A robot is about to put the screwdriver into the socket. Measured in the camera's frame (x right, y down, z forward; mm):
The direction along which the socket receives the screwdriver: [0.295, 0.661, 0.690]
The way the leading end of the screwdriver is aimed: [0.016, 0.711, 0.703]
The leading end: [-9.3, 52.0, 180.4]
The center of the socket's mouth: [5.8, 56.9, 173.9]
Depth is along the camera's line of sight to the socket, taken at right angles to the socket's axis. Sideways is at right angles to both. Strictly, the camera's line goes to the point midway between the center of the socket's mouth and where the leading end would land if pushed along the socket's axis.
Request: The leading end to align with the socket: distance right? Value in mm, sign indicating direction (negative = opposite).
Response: 8.5
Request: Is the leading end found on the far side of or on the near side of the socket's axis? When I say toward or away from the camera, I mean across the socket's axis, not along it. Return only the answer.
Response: far side
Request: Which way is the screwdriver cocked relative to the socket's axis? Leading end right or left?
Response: left
